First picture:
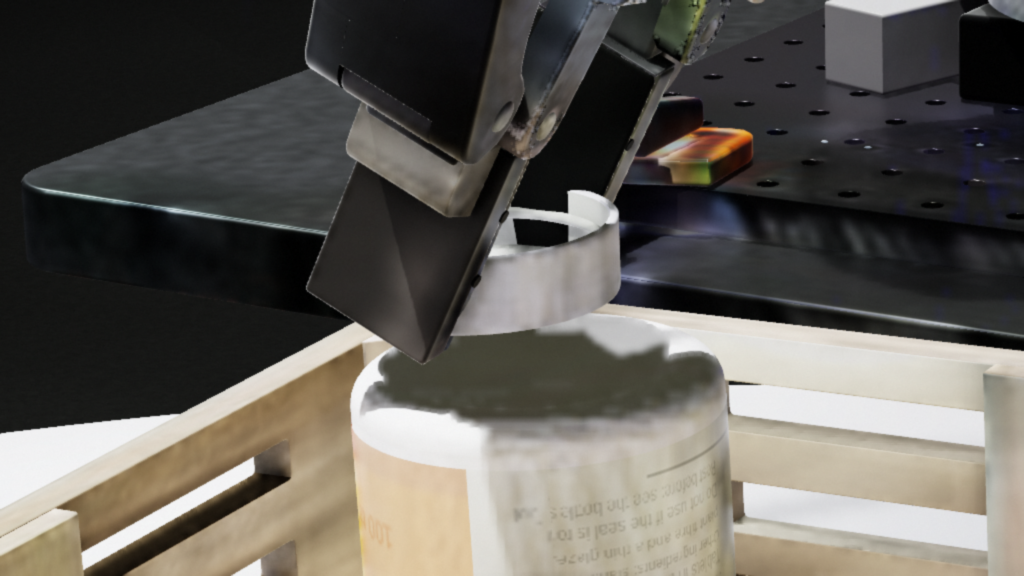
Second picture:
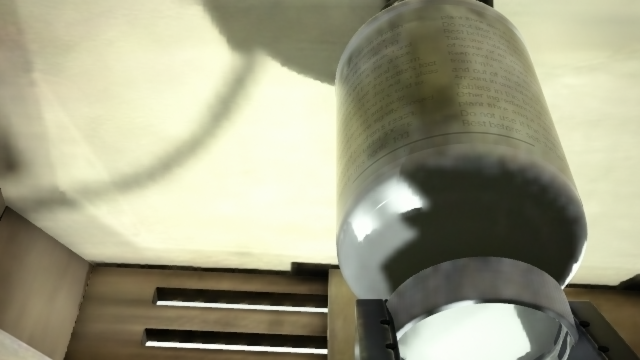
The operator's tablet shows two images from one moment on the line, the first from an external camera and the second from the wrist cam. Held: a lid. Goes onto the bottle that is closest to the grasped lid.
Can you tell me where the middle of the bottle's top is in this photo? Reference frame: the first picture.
(535, 361)
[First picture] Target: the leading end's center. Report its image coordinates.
(486, 295)
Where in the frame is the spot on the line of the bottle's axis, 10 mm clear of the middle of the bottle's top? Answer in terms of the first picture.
(531, 297)
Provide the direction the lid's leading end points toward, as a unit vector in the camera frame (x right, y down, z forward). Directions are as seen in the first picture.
[0.07, 0.95, 0.29]
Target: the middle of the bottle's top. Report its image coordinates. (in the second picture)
(462, 262)
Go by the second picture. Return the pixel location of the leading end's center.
(473, 318)
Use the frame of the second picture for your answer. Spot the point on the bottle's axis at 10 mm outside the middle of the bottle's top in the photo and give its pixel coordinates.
(468, 297)
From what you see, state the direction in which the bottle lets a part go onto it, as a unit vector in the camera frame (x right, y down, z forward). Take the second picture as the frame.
[0.02, -0.66, 0.75]
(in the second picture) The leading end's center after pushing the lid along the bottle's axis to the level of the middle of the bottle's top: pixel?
(467, 281)
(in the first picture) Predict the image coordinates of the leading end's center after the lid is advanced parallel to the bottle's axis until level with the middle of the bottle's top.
(491, 361)
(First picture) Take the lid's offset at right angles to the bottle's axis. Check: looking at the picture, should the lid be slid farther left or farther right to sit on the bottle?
Farther right
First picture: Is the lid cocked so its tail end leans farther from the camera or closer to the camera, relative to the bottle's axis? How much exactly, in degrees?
0.1 deg farther
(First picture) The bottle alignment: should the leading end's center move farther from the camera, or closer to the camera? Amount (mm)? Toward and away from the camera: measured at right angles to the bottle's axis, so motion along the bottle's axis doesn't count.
2 mm closer
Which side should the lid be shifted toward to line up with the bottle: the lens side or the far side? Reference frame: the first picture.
the lens side
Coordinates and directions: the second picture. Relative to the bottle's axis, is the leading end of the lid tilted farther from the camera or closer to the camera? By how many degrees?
0.2 deg closer
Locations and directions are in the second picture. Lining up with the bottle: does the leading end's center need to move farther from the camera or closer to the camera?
closer
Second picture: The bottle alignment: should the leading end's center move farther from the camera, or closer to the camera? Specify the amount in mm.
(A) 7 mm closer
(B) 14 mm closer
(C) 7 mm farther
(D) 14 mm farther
A
